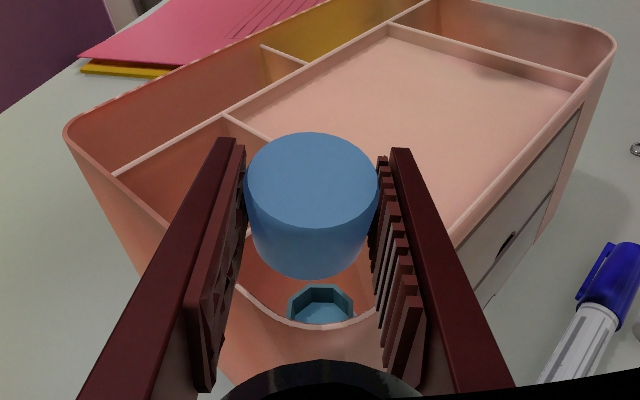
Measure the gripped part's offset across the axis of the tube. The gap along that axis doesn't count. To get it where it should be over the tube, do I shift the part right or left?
right
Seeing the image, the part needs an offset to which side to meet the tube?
The right
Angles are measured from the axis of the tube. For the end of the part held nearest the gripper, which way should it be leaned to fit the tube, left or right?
left
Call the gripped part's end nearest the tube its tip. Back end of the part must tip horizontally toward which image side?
Left
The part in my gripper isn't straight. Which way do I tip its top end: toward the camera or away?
Away from the camera.
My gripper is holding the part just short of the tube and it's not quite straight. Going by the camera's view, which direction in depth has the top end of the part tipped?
Toward the camera
